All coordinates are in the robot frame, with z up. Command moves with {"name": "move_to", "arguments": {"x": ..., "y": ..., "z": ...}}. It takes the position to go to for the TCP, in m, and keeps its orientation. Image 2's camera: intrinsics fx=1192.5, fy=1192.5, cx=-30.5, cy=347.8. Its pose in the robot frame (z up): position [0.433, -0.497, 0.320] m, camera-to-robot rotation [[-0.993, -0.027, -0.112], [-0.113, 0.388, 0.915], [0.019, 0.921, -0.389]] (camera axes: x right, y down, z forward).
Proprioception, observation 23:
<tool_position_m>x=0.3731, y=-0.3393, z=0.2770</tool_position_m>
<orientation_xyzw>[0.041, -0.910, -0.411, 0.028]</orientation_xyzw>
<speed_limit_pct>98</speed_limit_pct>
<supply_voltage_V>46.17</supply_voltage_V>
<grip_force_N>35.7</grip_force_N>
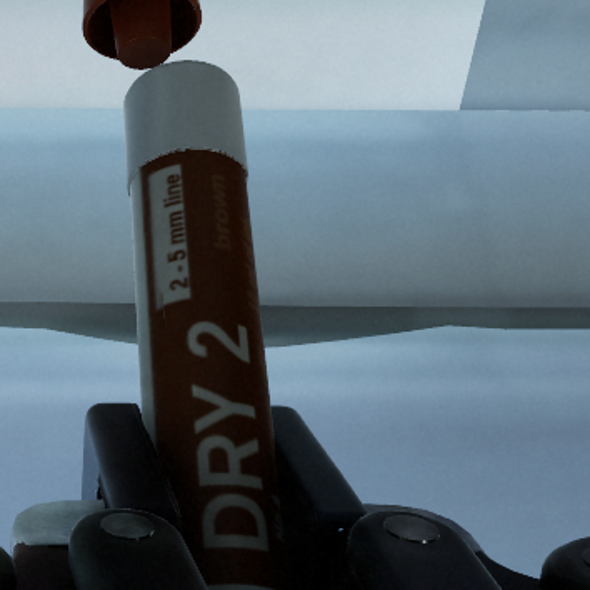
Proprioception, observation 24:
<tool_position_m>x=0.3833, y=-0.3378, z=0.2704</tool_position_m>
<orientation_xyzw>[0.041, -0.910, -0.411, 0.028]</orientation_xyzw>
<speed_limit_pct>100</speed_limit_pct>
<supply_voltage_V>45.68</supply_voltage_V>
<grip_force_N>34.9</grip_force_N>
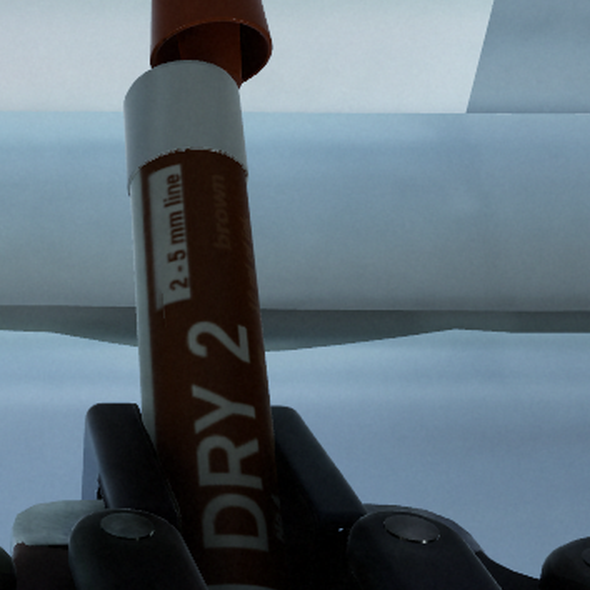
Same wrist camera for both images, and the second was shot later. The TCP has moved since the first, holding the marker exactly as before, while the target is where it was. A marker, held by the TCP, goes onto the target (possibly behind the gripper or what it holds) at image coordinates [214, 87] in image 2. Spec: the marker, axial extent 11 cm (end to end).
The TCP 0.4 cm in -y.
{"name": "move_to", "arguments": {"x": 0.3833, "y": -0.3418, "z": 0.2704}}
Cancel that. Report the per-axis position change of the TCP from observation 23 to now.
x=0.0102, y=0.0015, z=-0.0066
